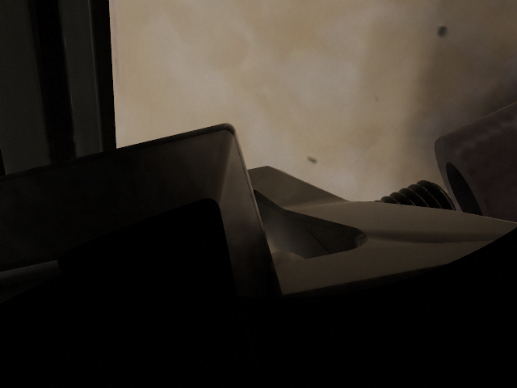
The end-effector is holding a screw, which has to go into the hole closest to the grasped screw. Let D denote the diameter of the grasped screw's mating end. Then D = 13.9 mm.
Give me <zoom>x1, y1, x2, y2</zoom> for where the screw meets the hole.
<zoom>347, 90, 517, 260</zoom>
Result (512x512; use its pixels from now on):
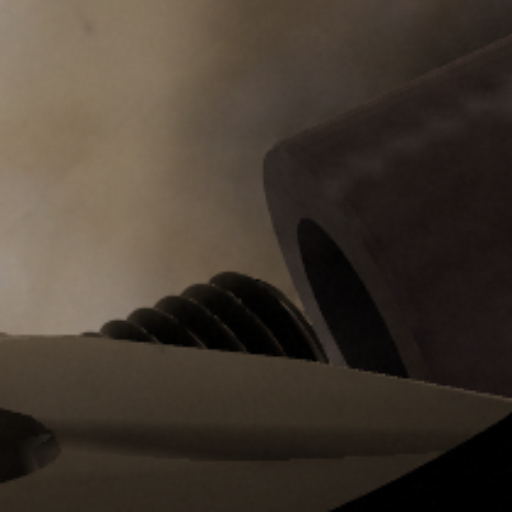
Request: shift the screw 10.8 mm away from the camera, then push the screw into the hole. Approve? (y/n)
No. Tilt the screw's tail end 15° away from the camera, pivoting on its leading end. Then make that move, and slide it straight in.
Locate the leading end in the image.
(287, 358)
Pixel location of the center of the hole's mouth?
(357, 330)
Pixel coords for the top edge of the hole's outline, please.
(300, 218)
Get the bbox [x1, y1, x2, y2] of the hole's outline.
[297, 217, 421, 444]
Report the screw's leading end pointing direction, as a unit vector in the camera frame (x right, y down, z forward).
[0.91, -0.38, 0.15]
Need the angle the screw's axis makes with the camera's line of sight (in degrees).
66°
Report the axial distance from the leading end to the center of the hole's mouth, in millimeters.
6.9 mm
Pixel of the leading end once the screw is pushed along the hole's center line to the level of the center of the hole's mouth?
(388, 313)
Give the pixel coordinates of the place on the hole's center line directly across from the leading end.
(265, 371)
